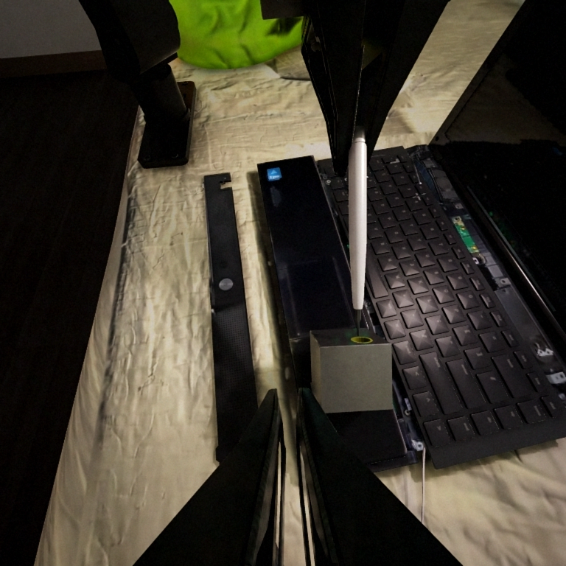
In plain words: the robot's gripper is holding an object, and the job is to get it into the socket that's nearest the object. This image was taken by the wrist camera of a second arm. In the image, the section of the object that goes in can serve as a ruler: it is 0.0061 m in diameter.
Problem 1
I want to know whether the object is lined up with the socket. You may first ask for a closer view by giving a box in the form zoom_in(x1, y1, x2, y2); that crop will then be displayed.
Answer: zoom_in(300, 290, 400, 390)
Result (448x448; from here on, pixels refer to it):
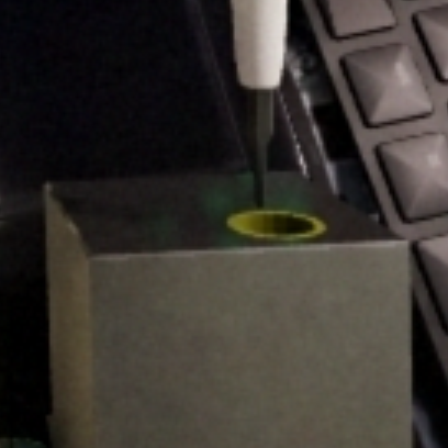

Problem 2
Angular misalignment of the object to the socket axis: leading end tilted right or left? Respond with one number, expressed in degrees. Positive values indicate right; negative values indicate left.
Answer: -1

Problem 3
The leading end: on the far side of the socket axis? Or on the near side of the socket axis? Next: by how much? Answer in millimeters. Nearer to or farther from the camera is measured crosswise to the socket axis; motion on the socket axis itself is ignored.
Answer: 3.2 mm to the near side

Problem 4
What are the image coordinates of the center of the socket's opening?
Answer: x=275, y=224

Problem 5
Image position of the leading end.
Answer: x=259, y=211

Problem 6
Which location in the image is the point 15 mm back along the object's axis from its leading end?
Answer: x=259, y=112

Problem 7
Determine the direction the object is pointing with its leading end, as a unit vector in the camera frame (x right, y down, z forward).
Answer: [0.04, 0.99, 0.11]

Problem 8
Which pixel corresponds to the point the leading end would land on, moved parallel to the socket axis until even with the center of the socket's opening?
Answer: x=260, y=229
